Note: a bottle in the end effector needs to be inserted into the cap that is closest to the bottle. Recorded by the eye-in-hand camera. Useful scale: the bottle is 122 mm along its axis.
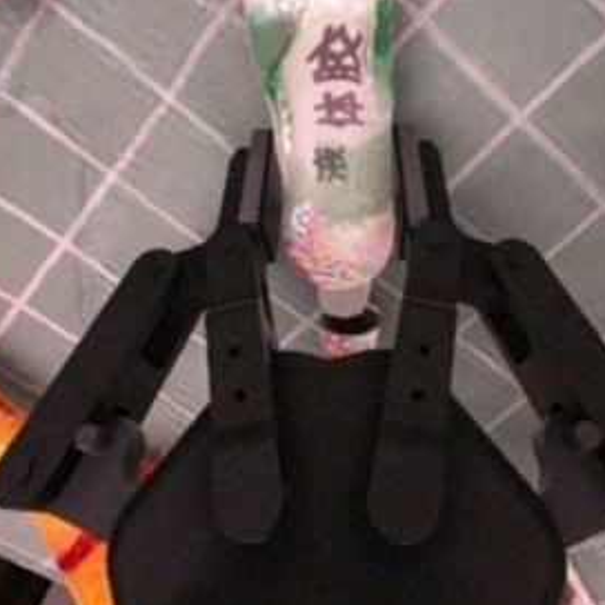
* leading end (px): [345, 300]
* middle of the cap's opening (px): [350, 318]
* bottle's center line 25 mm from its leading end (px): [340, 239]
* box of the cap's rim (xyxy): [324, 303, 376, 335]
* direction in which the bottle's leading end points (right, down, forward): [0.09, 0.89, 0.45]
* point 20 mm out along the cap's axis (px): [350, 271]
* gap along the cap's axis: 9.8 mm
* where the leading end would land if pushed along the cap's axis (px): [346, 323]
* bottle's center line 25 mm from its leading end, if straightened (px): [344, 237]
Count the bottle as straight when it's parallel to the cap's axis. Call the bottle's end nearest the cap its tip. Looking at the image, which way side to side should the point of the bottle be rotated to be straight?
Left
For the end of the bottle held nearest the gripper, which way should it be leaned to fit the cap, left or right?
right
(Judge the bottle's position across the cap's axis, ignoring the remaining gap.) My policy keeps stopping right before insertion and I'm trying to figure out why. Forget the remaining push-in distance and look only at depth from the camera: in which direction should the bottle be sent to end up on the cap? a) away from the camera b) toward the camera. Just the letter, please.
a
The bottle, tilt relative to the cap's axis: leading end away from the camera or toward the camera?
away
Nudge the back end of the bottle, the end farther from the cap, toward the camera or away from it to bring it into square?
Away from it
